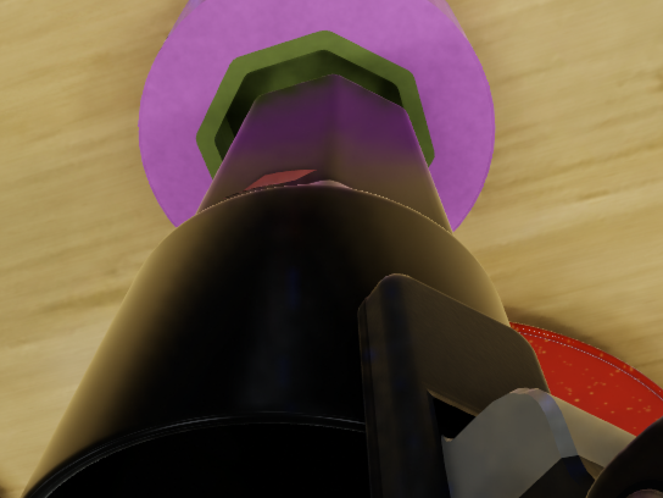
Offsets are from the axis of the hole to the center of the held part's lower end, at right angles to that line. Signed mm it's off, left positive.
-2.7 mm
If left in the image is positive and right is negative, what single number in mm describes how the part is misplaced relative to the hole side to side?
-2.7 mm
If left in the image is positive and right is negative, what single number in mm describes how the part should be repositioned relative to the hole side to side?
+2.7 mm
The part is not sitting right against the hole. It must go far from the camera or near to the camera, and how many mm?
Far from the camera, by 1.6 mm.
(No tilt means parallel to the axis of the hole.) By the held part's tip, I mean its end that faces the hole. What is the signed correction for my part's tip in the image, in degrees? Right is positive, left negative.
-2°
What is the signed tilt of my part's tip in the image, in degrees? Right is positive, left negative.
2°
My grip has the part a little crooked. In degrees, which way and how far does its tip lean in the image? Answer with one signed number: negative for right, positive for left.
-2°
